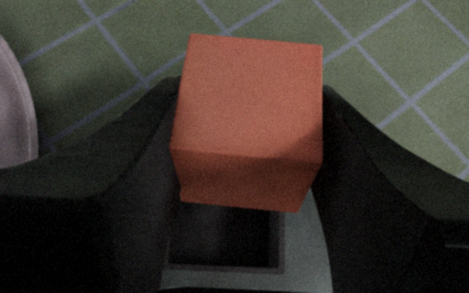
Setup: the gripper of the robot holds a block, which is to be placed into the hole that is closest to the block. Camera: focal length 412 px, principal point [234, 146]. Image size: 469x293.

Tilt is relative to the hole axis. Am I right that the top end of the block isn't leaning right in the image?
Yes
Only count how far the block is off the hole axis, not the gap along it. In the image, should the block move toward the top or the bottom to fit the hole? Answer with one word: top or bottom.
bottom
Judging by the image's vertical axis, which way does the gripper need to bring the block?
Down
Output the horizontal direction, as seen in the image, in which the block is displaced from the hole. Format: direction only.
right
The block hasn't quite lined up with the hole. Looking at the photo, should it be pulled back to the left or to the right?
It should be pulled back to the left.
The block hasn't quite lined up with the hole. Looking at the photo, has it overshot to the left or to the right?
It has overshot to the right.
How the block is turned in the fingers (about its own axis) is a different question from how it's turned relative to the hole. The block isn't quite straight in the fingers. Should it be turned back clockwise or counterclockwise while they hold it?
It should be turned back counterclockwise, 2 degrees.
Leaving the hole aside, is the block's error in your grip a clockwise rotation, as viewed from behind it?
Yes
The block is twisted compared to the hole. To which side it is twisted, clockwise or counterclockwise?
Clockwise
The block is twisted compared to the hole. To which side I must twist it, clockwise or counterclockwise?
Counterclockwise
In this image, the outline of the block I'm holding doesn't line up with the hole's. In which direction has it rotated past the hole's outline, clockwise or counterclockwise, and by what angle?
Clockwise, 4°.
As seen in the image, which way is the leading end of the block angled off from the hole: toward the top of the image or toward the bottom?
bottom
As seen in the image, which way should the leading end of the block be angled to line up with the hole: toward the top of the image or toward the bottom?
top
